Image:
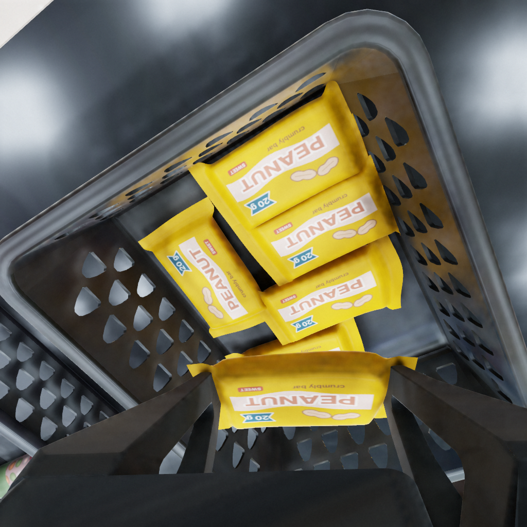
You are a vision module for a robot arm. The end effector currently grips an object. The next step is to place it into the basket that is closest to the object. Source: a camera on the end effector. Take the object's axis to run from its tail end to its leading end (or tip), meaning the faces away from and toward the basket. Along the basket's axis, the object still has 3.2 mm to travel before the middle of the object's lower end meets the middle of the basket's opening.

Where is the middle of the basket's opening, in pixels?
(303, 372)
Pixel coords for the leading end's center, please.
(299, 377)
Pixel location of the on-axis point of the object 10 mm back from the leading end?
(300, 400)
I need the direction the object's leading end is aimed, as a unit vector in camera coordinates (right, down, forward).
[0.04, -0.61, 0.79]
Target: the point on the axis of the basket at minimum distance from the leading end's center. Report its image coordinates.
(304, 378)
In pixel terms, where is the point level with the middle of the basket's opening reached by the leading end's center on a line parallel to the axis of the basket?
(299, 370)
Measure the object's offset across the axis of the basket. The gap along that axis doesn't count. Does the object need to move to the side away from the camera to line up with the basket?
Yes
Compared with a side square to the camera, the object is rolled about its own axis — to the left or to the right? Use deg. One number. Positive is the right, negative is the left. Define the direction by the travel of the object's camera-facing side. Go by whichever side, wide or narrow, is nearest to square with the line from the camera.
-2
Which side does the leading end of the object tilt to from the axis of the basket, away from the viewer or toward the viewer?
Toward
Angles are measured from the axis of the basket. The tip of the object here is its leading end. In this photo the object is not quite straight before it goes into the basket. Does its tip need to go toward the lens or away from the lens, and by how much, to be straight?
Away from the lens, 8°
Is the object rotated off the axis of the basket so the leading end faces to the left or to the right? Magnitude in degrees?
Right, 1 degree
